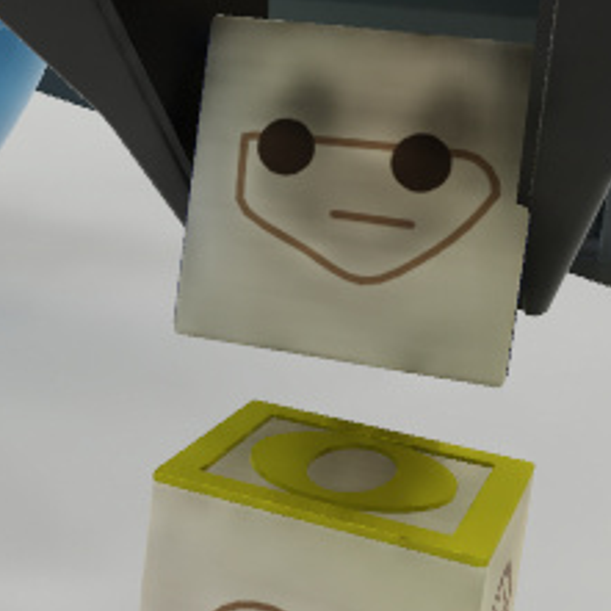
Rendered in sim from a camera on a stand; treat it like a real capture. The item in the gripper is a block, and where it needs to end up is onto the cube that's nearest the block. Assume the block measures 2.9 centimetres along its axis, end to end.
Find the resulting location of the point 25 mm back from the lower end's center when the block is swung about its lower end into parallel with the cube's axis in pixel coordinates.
(376, 82)

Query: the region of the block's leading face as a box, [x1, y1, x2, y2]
[170, 294, 506, 390]

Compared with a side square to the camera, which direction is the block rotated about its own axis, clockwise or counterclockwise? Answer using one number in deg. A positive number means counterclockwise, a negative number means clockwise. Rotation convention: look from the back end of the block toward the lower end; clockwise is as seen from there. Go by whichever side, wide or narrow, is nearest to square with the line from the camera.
-3

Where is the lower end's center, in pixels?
(344, 336)

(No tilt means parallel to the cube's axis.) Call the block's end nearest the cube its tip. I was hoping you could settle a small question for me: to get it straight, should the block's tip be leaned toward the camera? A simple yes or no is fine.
No

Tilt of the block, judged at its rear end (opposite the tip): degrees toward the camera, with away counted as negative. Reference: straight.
-4°

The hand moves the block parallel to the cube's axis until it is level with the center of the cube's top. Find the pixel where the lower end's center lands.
(330, 442)

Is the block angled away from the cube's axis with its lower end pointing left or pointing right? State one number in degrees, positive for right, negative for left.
0

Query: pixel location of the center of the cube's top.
(352, 466)

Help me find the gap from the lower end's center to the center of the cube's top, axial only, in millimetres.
11 mm

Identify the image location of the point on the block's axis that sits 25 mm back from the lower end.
(378, 82)

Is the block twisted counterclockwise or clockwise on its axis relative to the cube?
Counterclockwise

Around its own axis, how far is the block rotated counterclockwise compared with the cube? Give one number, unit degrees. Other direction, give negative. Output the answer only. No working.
10

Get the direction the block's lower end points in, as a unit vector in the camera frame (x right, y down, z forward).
[-0.11, 0.99, 0.09]

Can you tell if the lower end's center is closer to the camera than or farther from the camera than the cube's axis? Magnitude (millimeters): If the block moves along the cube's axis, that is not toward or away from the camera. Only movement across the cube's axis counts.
Farther, 6 mm

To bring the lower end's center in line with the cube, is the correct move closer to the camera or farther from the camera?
Closer
